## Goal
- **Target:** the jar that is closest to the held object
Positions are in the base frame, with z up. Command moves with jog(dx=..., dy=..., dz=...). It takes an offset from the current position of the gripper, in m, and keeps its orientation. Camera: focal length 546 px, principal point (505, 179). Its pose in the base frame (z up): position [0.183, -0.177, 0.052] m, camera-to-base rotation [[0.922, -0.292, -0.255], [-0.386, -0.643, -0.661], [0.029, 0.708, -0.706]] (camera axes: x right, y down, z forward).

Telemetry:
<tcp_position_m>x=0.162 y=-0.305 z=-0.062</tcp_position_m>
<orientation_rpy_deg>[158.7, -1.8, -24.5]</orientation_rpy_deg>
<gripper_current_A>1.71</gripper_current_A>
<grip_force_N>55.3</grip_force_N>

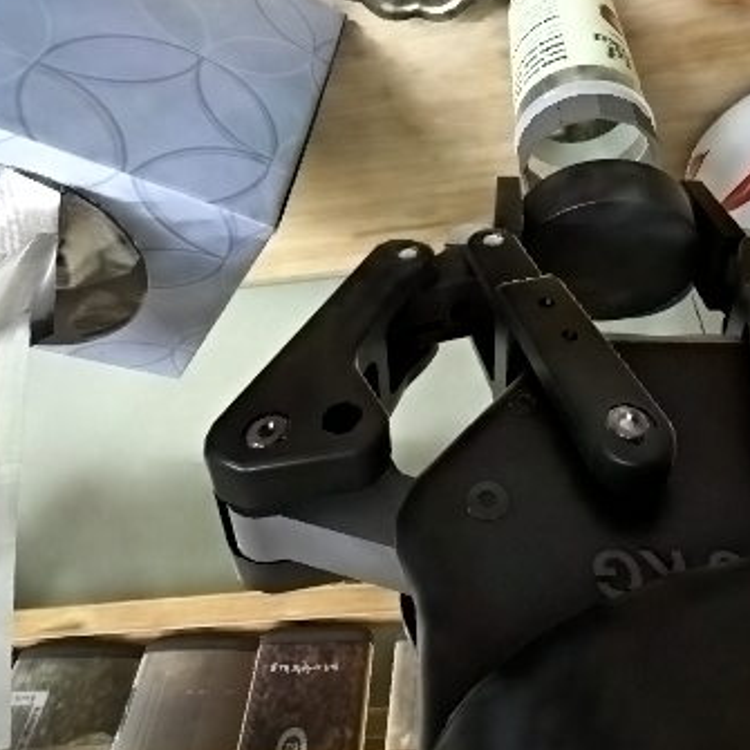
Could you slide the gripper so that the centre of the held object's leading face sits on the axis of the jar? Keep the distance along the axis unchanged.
jog(dx=0.000, dy=0.000, dz=0.000)

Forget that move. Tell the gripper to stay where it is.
jog(dx=0.000, dy=0.000, dz=0.000)
